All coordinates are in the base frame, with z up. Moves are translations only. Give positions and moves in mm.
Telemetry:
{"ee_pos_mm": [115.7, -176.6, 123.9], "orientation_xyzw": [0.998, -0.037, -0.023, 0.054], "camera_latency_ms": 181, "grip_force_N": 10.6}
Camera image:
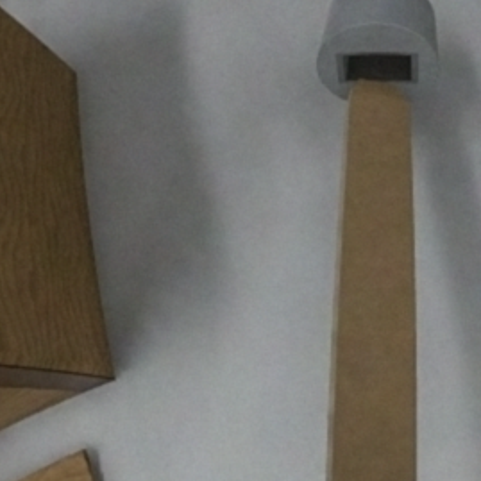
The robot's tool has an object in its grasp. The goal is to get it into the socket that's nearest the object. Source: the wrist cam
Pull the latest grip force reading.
10.6 N
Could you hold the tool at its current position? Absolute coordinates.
[115.7, -176.6, 123.9]
